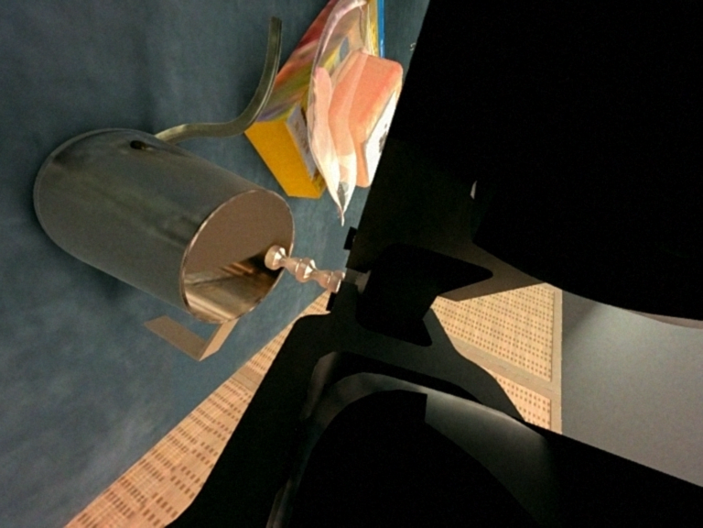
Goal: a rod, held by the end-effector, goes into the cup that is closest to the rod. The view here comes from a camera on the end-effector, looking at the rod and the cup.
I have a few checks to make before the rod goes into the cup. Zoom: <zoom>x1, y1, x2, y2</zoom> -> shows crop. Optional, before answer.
<zoom>110, 110, 380, 380</zoom>
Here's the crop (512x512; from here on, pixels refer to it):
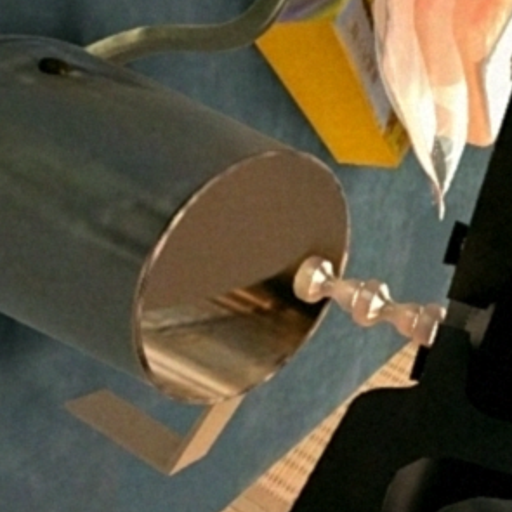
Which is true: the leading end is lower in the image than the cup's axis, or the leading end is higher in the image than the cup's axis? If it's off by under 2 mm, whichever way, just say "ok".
Higher
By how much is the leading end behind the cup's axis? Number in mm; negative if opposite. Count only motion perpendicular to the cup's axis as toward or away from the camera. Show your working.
Leading end at (306, 276), cup at (268, 282)
Gap along the axis ≈ 5.8 mm
Pushed straight in, it lands at (288, 267)
Its miss has a component of 9.9 px away from the viewer
Scale that way ≈ 2.46 px/mm
Offset = 9.9 / 2.46 = 4.0 mm
Answer: +4.0
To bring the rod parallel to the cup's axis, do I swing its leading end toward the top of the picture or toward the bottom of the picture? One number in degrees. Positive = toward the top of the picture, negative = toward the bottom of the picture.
+3
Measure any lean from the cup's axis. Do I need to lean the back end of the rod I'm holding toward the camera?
Yes.
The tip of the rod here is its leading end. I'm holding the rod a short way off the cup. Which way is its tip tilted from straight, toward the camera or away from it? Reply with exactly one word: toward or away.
toward
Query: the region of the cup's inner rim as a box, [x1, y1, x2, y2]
[143, 157, 347, 399]
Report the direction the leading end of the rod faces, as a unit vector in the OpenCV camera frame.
[-0.92, -0.36, 0.15]
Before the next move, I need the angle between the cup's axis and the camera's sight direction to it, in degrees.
54°
